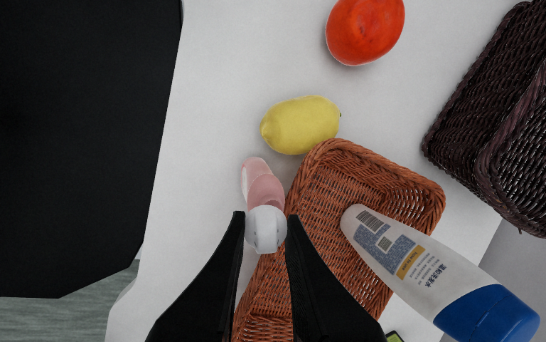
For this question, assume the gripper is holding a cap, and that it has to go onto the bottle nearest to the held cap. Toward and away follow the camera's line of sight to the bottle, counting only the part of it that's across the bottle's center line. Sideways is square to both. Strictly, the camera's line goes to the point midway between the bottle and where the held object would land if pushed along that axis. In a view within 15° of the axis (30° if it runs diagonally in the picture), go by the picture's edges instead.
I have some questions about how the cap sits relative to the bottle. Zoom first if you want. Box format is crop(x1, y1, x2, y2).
crop(200, 180, 300, 280)
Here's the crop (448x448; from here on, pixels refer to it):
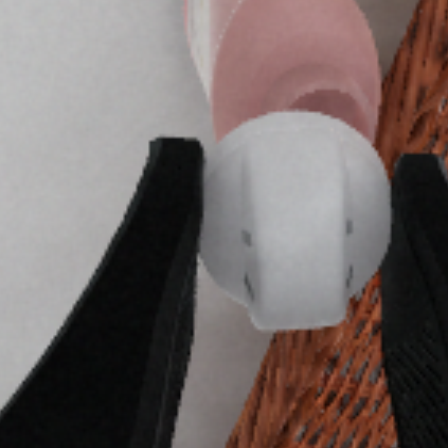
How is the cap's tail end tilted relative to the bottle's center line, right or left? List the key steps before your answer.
Leading end at (291, 199)
10 mm back along its center line: (296, 238)
If it were straight, that would be at (305, 235)
The difference has a component of 8.7 px left
At about 7.58 px/mm, that's 8.7 / 7.58 = 1.1 mm
Its tail end leans asin(1.1 / 10) = 6° that way, so its leading end points right
Answer: left
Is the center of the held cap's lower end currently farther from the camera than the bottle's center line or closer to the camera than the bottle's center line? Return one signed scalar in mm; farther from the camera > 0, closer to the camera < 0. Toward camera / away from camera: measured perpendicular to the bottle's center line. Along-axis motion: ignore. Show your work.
Leading end at (291, 199), bottle at (322, 133)
Gap along the axis ≈ 25.3 mm
Pushed straight on, it lands at (264, 126)
Its miss has a component of 30.8 px closer to the camera
Scale that way ≈ 5.35 px/mm
Offset = 30.8 / 5.35 = 5.8 mm
Answer: -5.8
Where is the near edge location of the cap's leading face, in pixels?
(253, 116)
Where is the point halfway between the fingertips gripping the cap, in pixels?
(295, 191)
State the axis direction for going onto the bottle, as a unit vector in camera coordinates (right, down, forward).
[-0.22, -0.24, 0.95]
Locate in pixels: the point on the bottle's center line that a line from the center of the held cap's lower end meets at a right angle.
(359, 205)
